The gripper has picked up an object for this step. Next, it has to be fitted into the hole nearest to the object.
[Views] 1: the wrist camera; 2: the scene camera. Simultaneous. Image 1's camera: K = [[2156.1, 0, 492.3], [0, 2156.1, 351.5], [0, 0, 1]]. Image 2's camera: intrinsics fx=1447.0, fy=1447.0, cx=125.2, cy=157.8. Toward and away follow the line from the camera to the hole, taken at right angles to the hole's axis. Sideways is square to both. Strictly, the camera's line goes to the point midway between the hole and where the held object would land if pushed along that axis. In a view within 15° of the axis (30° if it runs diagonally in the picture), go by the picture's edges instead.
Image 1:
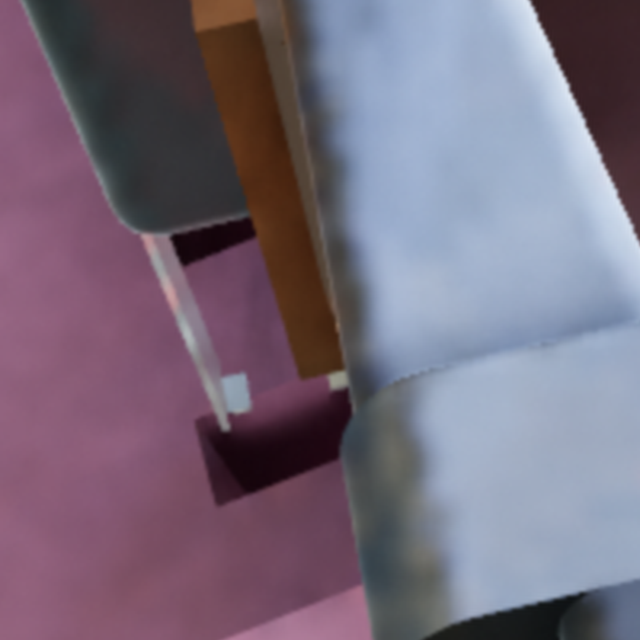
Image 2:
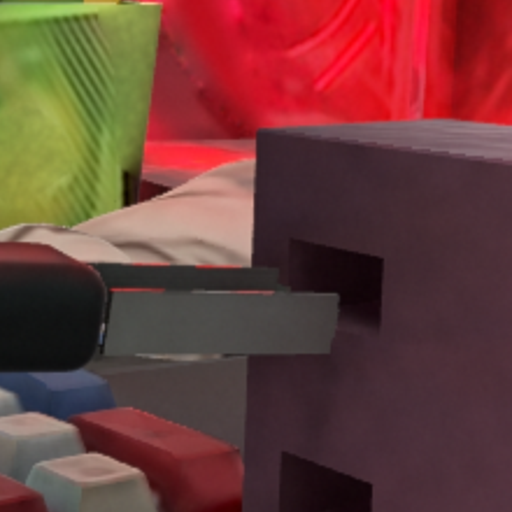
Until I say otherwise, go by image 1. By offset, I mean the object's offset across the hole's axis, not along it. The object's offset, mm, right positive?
2.1 mm
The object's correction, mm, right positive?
-2.1 mm
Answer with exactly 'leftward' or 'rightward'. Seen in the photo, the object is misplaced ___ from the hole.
rightward
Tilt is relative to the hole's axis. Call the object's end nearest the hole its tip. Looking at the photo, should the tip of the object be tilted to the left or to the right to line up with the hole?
To the right.
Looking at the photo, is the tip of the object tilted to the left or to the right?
To the left.
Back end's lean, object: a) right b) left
a
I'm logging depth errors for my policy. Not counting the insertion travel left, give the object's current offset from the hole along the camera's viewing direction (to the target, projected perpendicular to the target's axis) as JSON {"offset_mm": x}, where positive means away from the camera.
{"offset_mm": 1.9}
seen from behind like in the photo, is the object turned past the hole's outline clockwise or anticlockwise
clockwise
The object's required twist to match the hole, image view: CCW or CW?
CCW
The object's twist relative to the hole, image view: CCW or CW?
CW
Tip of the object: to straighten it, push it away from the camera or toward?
Toward
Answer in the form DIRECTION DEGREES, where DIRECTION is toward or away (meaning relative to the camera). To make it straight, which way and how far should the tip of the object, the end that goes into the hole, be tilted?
toward 7.5
